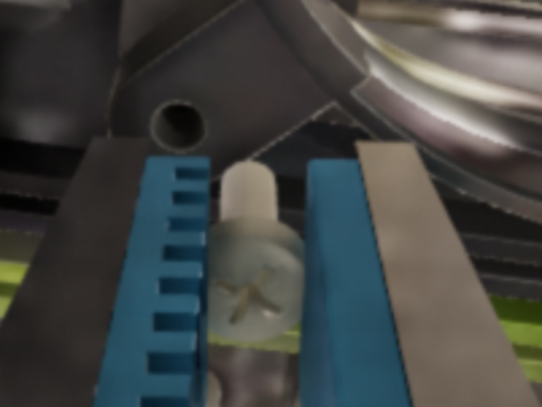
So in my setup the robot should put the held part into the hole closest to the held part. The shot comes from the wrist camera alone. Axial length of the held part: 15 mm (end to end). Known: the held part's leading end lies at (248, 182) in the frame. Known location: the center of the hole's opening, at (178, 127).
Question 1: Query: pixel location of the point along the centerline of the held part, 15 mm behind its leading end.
(249, 294)

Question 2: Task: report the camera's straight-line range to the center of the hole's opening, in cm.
11.2 cm

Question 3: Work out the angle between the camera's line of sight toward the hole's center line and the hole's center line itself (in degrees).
26.9°

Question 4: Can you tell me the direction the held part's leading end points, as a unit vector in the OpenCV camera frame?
[0.01, -0.53, 0.85]

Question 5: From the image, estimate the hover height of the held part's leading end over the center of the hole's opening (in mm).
13.2 mm

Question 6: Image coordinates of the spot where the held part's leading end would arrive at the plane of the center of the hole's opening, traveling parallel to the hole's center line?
(251, 103)

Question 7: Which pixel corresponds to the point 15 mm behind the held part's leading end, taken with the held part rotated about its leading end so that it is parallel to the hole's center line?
(244, 297)

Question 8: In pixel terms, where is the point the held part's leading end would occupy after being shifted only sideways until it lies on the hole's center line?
(167, 208)

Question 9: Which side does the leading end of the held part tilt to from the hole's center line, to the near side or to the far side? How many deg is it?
Far side, 1.1°

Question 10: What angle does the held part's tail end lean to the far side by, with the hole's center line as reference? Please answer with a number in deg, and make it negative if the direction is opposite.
-1.1

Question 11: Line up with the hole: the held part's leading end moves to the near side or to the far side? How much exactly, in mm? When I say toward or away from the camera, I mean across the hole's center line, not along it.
Far side, 2.7 mm

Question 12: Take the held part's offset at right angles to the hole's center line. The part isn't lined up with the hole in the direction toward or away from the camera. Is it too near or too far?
Too near

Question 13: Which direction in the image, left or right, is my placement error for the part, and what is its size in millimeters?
Right, 5.7 mm

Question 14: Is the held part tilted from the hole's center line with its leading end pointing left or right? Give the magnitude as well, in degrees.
Left, 1.1°
